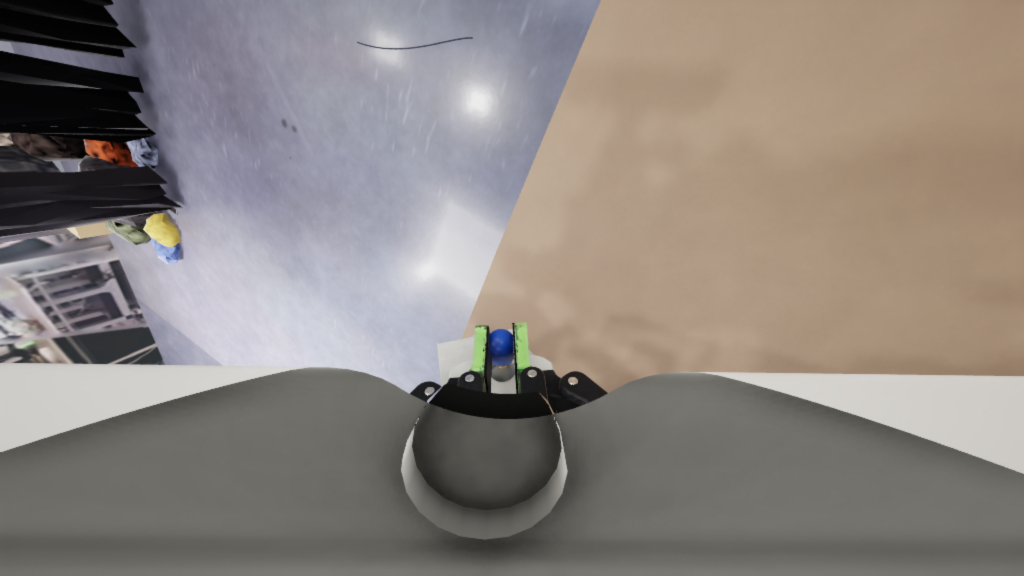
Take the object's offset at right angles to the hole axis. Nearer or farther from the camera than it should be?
farther
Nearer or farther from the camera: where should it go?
nearer
